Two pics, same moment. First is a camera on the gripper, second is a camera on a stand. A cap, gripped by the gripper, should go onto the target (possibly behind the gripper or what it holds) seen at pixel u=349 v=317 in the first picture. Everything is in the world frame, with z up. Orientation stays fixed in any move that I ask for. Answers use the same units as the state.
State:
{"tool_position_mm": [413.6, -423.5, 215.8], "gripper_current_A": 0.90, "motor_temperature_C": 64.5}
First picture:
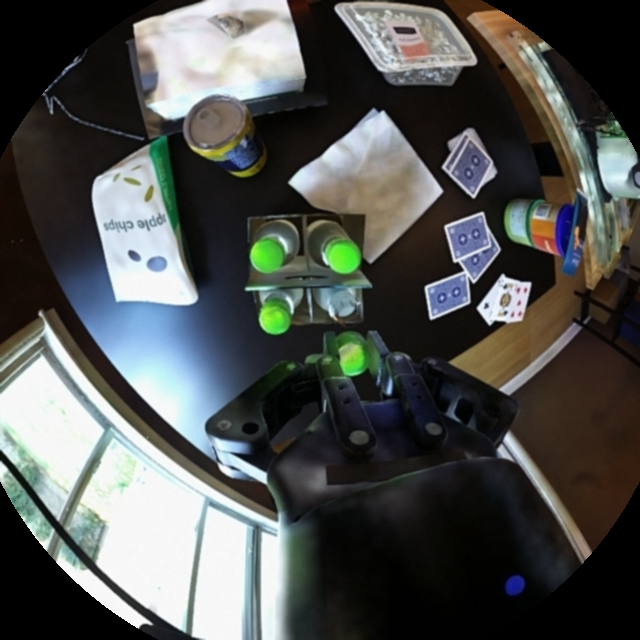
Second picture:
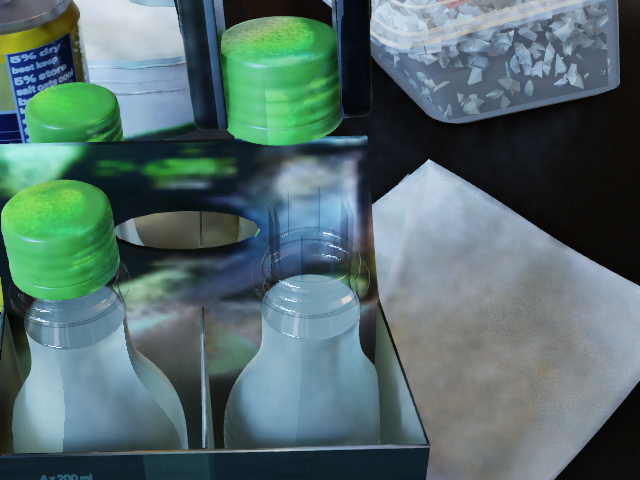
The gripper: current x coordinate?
413.6 mm

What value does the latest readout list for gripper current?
0.90 A

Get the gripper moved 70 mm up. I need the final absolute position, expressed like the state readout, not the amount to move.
[413.6, -423.5, 285.8]
